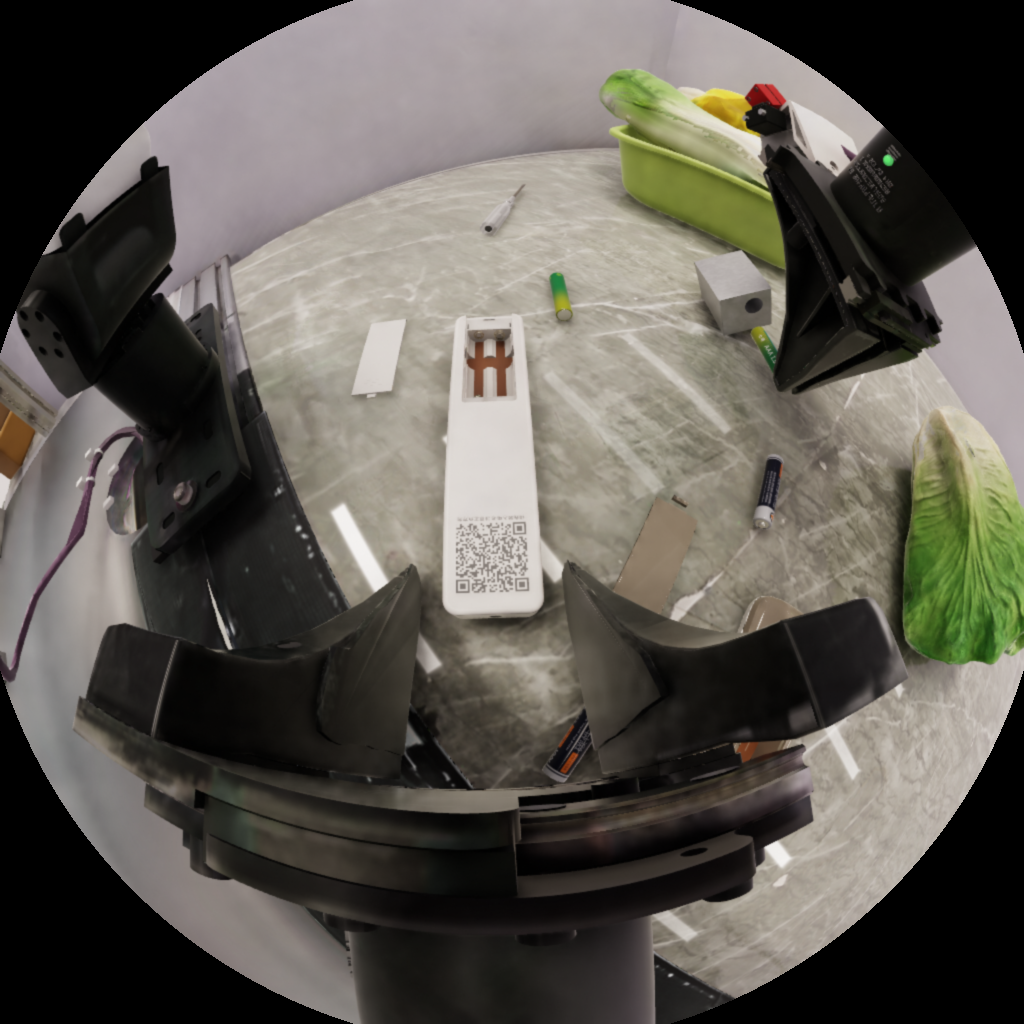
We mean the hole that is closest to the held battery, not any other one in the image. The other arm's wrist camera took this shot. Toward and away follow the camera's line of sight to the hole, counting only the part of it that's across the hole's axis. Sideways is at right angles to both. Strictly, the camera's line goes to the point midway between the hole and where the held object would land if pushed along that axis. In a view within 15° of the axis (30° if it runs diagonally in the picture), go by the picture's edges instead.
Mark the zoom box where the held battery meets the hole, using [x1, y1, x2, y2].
[720, 270, 830, 380]
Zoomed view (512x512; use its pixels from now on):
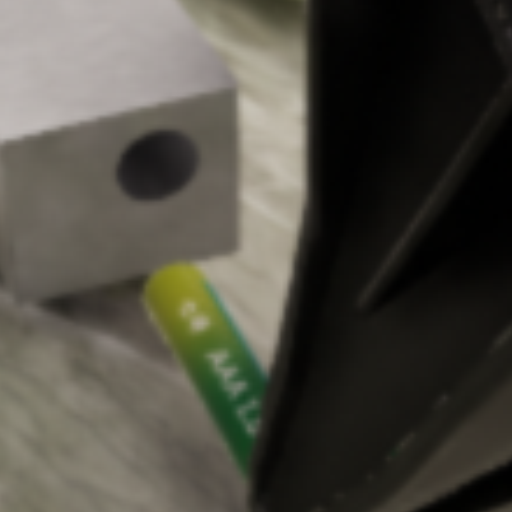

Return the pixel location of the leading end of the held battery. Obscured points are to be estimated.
[173, 287]

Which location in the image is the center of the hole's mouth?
[157, 166]

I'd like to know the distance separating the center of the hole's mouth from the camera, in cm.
27.0 cm

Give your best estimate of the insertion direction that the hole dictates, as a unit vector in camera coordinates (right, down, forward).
[-0.03, -0.93, 0.36]

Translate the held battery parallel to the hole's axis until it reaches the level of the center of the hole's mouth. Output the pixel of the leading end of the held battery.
[120, 199]

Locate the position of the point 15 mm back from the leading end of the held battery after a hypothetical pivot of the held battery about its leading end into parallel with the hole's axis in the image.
[217, 366]

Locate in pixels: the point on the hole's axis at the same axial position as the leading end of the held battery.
[212, 253]

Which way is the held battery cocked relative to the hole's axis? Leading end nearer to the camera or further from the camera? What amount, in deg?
0 degrees
